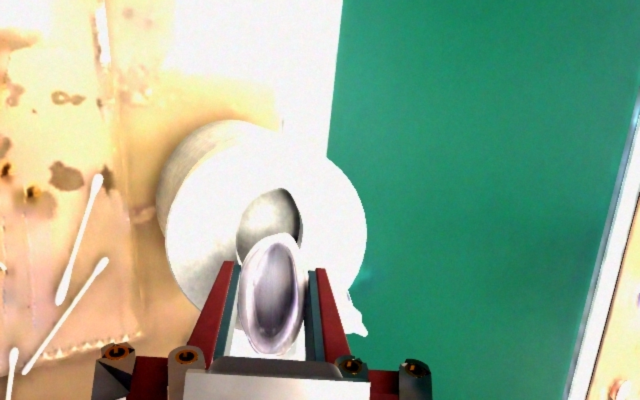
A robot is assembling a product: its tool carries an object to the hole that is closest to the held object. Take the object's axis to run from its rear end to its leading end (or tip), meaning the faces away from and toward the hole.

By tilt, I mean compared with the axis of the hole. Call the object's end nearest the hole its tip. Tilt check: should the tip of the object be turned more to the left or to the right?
left

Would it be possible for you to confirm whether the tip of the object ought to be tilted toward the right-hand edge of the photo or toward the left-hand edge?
It ought to be tilted toward the left-hand edge.

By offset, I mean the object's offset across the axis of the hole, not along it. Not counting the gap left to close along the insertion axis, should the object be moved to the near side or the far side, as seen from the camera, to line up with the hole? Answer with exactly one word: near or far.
near

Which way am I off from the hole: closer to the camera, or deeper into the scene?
Deeper into the scene.

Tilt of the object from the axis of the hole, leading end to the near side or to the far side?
far side

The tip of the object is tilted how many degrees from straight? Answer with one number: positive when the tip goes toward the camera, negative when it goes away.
-7.5°

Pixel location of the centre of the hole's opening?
(269, 241)

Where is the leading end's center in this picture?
(273, 285)

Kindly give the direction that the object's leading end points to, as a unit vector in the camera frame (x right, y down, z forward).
[-0.08, -0.11, 0.99]

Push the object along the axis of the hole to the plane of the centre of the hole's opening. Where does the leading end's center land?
(271, 276)

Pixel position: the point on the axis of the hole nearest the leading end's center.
(271, 249)

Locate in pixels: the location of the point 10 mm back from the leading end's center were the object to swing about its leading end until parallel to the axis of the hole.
(275, 295)
